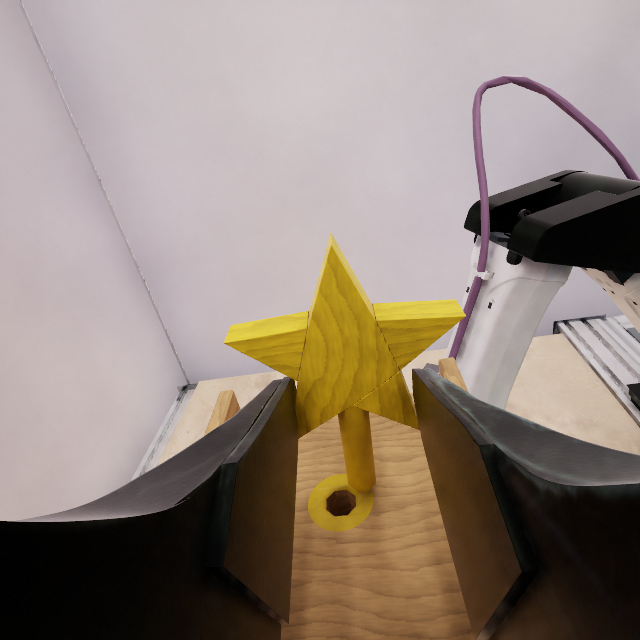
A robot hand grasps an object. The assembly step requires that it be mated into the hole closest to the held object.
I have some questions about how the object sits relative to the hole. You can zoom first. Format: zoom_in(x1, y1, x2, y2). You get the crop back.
zoom_in(310, 400, 440, 530)
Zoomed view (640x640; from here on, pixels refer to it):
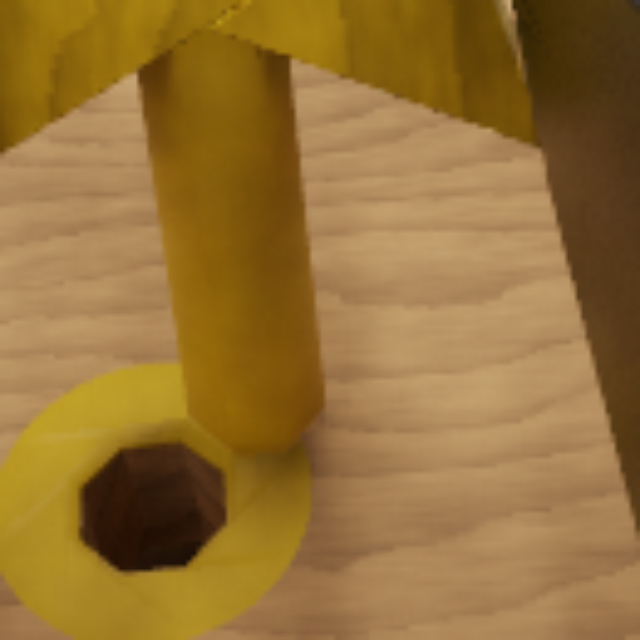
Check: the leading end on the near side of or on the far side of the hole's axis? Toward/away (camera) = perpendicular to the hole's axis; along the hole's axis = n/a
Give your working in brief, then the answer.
Leading end at (258, 413), hole at (149, 495)
Gap along the axis ≈ 2.9 mm
Pushed straight in, it lands at (264, 439)
Its miss has a component of 25.1 px to the far side
Scale that way ≈ 11.38 px/mm
Offset = 25.1 / 11.38 = 2.2 mm
Answer: far side
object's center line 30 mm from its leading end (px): (218, 102)
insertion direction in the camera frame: [0.20, 0.86, 0.48]
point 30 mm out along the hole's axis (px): (69, 201)
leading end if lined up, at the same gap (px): (142, 470)
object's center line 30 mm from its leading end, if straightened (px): (189, 112)
